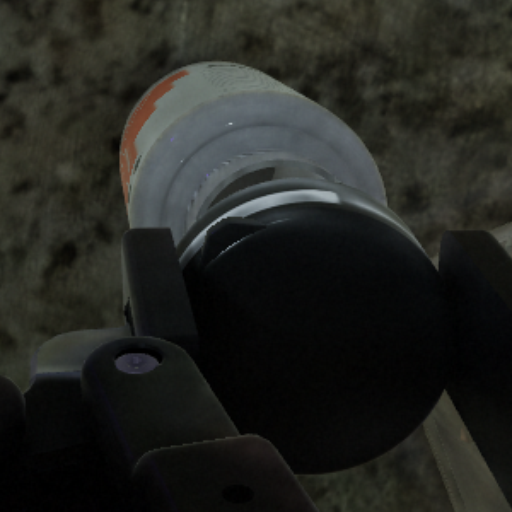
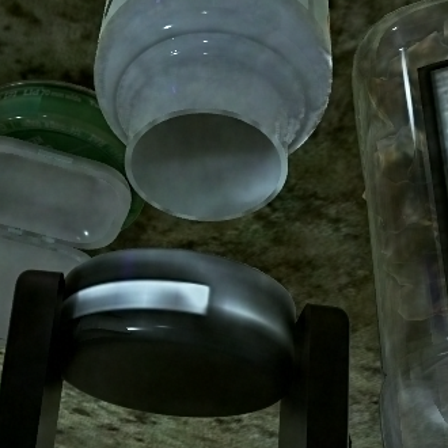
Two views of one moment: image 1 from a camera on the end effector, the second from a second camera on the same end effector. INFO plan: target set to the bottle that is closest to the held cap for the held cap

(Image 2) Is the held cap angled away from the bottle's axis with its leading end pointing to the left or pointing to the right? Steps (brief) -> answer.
Leading end at x=178, y=302
10 mm back along its center line: x=171, y=357
If it were straight, that would be at x=173, y=353
The difference has a component of 1.7 px to the left
At about 6.04 px/mm, that's 1.7 / 6.04 = 0.3 mm
Its rear end leans asin(0.3 / 10) = 2° that way, so its leading end points to the right
So: Right
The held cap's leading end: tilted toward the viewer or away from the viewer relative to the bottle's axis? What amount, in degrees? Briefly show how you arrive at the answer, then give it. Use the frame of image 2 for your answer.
If it were straight, the held cap would be seen about 56° from end-on
It's seen about 65° from end-on
Its rear end leans 65 - 56 = 9° away from the viewer, so its leading end points toward the viewer
So: 9 degrees toward
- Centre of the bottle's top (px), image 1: x=279, y=249
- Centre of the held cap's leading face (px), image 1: x=294, y=304
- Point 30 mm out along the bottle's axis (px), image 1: x=313, y=297
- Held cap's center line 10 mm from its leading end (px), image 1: x=306, y=336
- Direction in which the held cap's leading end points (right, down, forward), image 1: [0.01, -0.25, 0.97]
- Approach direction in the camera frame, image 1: [-0.01, -0.10, 1.00]
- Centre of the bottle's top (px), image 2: x=205, y=169
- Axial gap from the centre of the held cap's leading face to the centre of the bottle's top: 31.1 mm
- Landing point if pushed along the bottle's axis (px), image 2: x=189, y=170
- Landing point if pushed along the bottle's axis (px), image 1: x=262, y=253
